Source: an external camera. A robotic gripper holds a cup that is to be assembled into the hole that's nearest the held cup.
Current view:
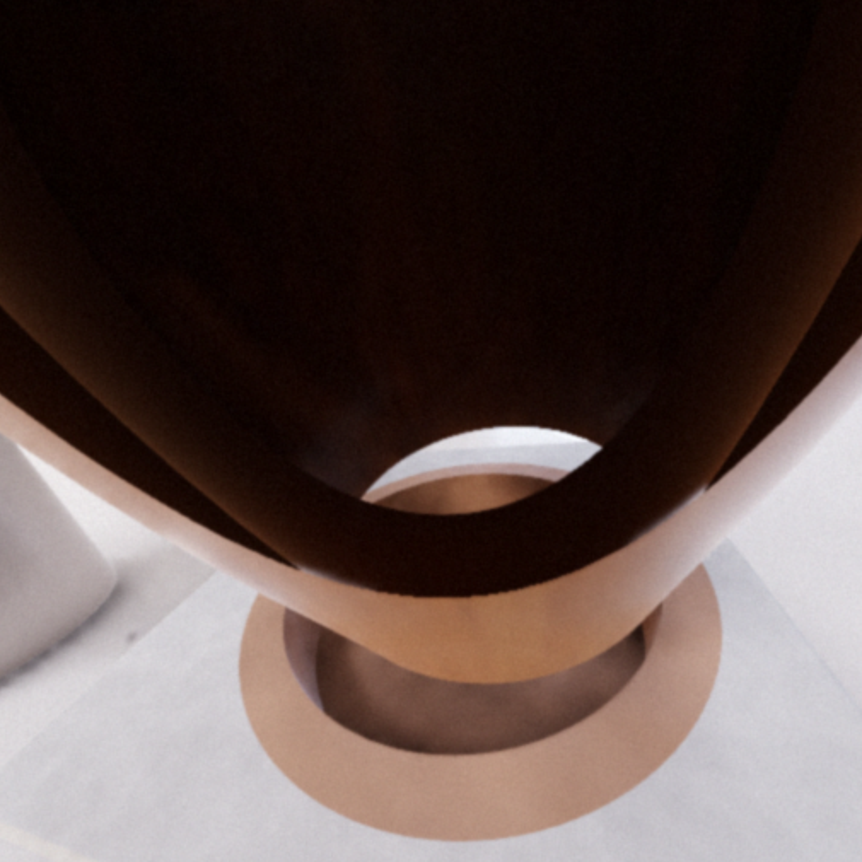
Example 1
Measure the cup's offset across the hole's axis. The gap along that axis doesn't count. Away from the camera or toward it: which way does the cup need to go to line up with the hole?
toward
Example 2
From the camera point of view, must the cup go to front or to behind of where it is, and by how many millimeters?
To front, 1.9 mm
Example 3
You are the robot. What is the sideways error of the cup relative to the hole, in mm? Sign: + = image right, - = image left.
+6.1 mm
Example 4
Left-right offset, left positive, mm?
-6.1 mm
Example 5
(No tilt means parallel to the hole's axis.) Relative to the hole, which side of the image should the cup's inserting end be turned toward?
Left
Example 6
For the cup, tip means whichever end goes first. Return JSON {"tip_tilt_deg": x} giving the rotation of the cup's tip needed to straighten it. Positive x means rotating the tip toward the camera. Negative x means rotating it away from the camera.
{"tip_tilt_deg": 11}
